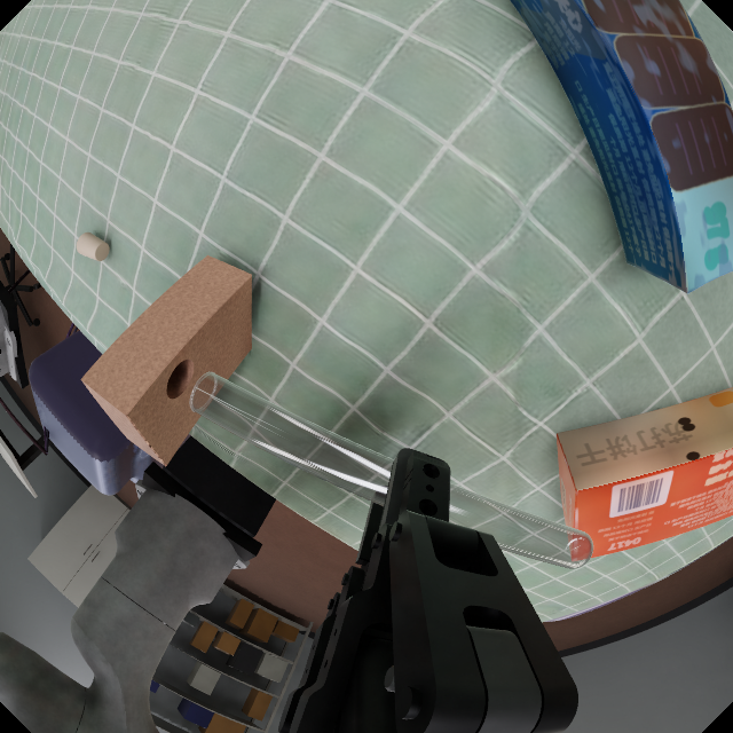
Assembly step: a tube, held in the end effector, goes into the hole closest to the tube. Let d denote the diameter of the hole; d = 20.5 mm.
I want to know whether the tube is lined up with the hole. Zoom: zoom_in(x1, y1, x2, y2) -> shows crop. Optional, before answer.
zoom_in(140, 290, 360, 510)
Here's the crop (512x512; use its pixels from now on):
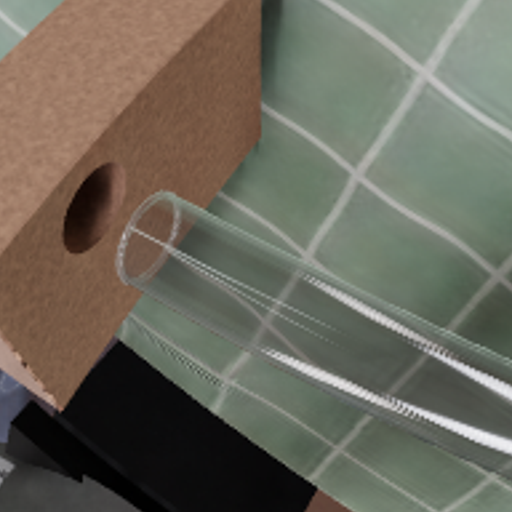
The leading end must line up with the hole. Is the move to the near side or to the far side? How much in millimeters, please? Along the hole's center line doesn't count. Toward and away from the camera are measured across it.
Far side, 2 mm
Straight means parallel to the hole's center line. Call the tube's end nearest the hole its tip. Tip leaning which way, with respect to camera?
Away from the camera.
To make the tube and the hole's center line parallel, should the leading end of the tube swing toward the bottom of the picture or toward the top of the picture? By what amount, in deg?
Up, 1.0 deg
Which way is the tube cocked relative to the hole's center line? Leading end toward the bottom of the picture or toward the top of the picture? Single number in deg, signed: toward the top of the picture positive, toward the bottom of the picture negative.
-1.0
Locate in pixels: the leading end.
(146, 236)
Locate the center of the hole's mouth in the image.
(95, 208)
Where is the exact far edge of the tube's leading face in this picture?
(166, 248)
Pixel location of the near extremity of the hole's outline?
(74, 195)
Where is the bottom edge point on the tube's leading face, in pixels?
(123, 282)
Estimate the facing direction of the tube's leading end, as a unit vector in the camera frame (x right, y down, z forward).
[-0.91, -0.40, 0.08]
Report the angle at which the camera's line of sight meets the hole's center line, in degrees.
62.1 deg
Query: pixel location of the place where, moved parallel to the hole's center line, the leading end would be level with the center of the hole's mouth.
(93, 204)
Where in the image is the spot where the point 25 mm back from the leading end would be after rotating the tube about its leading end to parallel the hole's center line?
(254, 298)
